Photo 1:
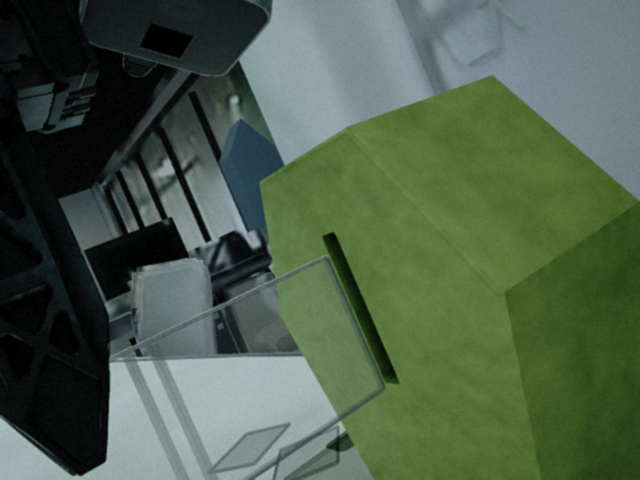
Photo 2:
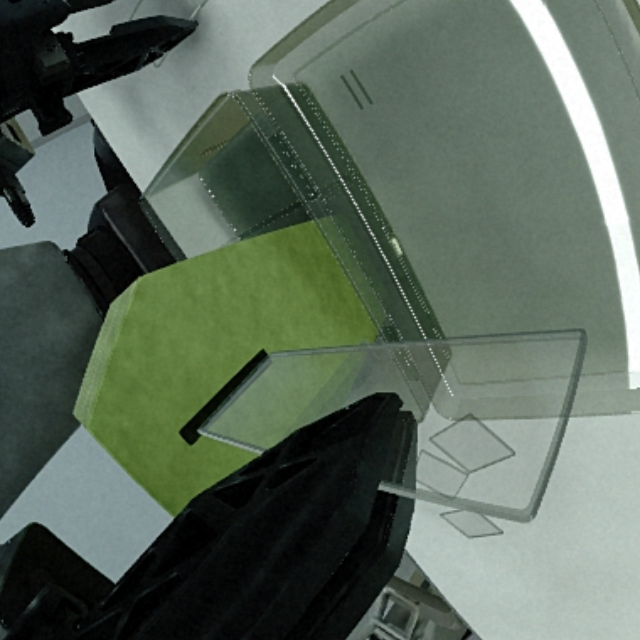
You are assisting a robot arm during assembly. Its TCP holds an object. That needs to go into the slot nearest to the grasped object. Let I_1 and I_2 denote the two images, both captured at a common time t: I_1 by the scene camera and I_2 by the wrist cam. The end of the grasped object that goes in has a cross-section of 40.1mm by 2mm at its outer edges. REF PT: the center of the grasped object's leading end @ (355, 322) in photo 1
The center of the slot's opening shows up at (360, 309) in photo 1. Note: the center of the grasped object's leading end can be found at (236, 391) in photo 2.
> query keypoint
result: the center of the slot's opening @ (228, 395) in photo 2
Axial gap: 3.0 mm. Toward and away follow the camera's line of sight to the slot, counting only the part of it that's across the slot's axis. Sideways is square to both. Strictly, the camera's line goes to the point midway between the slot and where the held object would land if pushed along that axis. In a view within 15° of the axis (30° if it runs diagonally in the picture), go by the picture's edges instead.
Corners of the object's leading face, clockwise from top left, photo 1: (324, 255), (327, 254), (387, 389), (383, 389)
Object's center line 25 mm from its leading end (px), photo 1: (281, 364)

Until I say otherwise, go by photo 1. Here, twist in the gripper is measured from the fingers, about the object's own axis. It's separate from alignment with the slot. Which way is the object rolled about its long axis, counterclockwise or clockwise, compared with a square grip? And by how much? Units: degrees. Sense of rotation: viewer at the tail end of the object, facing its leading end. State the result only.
1° counterclockwise

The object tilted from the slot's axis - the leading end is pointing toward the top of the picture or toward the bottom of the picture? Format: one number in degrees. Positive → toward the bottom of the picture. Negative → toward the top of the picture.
1
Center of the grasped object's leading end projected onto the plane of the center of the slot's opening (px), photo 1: (363, 317)

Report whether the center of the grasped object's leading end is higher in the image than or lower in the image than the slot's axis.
Lower
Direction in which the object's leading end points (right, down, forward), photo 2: [-0.63, 0.01, 0.78]
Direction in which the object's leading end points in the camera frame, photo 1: [0.78, -0.35, 0.52]

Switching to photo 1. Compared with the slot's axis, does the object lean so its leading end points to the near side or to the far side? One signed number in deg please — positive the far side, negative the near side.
1

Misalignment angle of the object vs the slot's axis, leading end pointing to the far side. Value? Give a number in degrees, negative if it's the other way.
1
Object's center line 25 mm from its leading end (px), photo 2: (274, 393)
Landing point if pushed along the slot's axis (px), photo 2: (232, 390)

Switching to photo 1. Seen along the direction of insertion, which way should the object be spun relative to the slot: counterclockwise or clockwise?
It should be spun clockwise.

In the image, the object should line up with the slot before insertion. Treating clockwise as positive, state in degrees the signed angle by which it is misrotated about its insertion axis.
-2°
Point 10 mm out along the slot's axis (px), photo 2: (241, 396)

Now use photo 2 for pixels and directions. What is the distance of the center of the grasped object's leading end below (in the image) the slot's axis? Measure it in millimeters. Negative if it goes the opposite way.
-2

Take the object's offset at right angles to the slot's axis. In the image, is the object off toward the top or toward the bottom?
Top
